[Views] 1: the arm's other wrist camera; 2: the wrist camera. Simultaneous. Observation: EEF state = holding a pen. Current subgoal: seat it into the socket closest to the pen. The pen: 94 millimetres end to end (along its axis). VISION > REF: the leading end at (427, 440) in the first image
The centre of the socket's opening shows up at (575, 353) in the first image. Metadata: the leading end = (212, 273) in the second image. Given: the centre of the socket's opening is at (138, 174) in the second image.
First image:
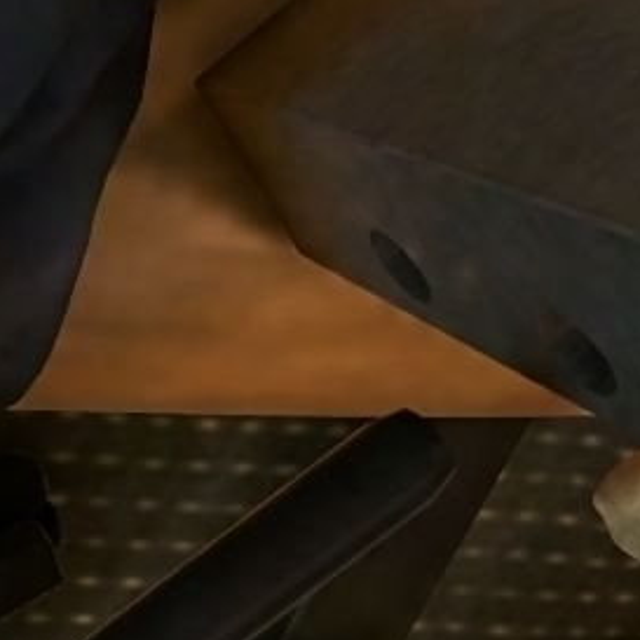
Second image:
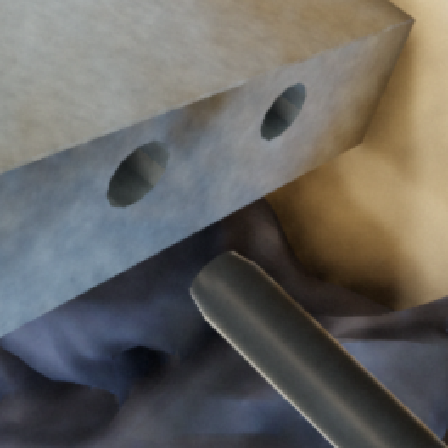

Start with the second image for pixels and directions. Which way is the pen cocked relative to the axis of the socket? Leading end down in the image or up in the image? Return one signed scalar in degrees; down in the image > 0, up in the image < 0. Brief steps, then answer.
Leading end at (212, 273)
30 mm back along its center line: (354, 412)
If it were straight, that would be at (363, 401)
The difference has a component of 13.7 px down in the image
At about 7.06 px/mm, that's 13.7 / 7.06 = 1.9 mm
Its tail end leans asin(1.9 / 30) = 4° that way, so its leading end points up in the image
Final answer: -4
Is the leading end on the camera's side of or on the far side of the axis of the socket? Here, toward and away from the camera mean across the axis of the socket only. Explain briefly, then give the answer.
The second image: leading end at (212, 273), socket at (138, 174)
The first image: leading end at (427, 440), socket at (575, 353)
Let g be the gap along the axis, d the offset away from the second image's camera, and s the offset downward in the second image
s ≈ 4.2 mm
In the second image it looks 17.4 mm out along the axis: 0.88 g + 0.48 d - 0.01 s = 17.4
In the first image it looks -2.2 mm across the axis (down is positive): -1.0 d - 0.06 s = -2.2
Solving: g = 18.8 mm, d = 1.9 mm
Final answer: far side
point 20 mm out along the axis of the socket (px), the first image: (426, 466)
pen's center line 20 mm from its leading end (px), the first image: (280, 552)
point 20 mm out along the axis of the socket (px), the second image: (233, 253)
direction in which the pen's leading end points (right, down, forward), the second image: [-0.72, -0.66, 0.22]
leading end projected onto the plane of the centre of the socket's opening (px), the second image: (125, 199)
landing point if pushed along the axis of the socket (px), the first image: (571, 329)
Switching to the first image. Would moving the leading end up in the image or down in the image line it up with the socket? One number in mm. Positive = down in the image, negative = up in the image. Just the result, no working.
2.2
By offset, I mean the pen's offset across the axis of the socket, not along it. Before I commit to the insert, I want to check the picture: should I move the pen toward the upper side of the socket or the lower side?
Move it toward the lower side in the picture.
